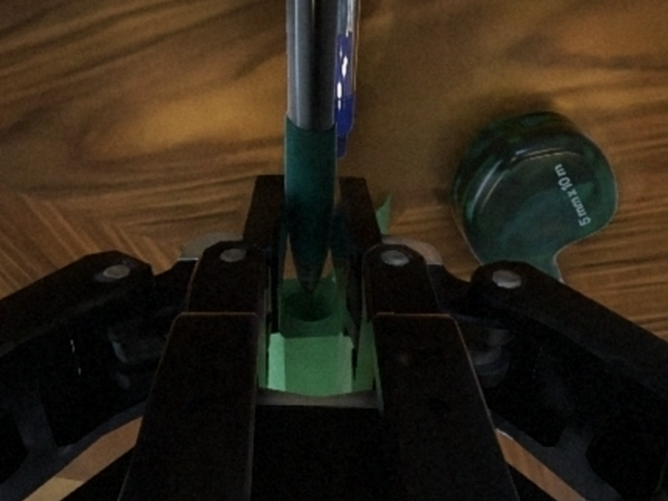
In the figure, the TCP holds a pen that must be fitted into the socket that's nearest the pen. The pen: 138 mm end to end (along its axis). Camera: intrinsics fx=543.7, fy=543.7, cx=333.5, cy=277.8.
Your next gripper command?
Swing the pen's rear end 7 degrees farther from the camera, pivoting on its leading end. Shift the pen 4.6 mm closer to the camera. Then push it straight in.
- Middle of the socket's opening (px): (308, 305)
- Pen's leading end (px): (308, 290)
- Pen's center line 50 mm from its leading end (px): (312, 126)
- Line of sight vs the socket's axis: 48 degrees
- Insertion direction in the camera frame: [-0.03, 0.77, 0.63]
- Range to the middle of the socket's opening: 14.6 cm
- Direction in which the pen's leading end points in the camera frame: [-0.05, 0.69, 0.72]
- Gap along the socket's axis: 1.4 mm
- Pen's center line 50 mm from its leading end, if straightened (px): (309, 112)
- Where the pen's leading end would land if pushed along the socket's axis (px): (308, 294)
